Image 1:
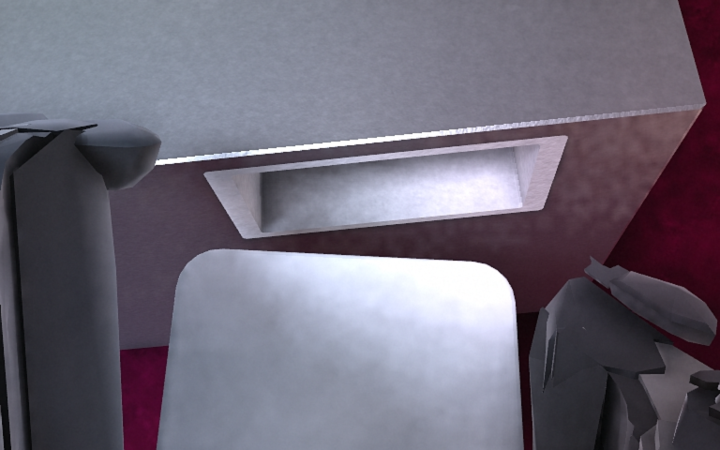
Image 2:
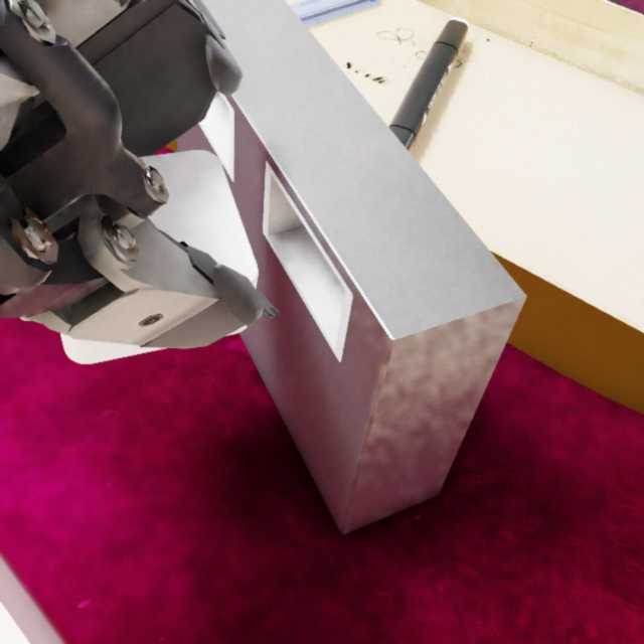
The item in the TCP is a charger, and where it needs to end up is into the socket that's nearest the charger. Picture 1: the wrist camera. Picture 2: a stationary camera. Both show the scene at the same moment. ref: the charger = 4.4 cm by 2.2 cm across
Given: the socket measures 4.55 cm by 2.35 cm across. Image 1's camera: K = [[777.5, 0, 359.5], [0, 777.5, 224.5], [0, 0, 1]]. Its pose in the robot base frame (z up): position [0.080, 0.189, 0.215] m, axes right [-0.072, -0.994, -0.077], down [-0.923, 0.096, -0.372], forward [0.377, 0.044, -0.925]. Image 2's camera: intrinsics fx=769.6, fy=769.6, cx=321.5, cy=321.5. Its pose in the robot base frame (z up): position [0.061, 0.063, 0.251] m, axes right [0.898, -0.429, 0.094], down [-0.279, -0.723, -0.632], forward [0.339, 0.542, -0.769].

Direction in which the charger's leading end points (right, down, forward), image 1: [0.02, -0.92, 0.39]
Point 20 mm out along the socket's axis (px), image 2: [232, 279]
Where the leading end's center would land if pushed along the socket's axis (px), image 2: [292, 223]
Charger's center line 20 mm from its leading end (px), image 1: [339, 421]
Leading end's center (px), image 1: [344, 280]
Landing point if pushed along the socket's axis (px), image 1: [337, 179]
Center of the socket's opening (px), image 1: [388, 192]
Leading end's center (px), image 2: [235, 238]
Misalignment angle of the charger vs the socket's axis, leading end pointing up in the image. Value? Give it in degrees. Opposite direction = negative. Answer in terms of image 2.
-5
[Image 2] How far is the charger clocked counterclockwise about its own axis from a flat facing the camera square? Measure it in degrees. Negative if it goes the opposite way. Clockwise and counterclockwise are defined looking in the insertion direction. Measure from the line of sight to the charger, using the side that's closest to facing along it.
35
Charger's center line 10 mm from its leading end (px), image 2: [198, 244]
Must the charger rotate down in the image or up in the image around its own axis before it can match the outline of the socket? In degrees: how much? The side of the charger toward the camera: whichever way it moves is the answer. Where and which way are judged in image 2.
Up, 9°
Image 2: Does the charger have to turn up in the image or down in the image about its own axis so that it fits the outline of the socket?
Up
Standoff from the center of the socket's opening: 16 mm
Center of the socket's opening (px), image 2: [302, 259]
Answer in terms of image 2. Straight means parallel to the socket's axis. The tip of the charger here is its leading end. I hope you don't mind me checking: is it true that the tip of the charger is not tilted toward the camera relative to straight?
No
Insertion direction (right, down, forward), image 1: [-0.07, -0.92, 0.38]
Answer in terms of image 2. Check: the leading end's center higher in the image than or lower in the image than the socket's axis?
Higher
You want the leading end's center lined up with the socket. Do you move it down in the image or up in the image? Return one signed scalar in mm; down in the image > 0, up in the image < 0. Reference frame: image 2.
10
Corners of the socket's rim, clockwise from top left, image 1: [230, 175], [540, 143], [522, 207], [261, 233]
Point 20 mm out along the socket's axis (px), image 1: [399, 313]
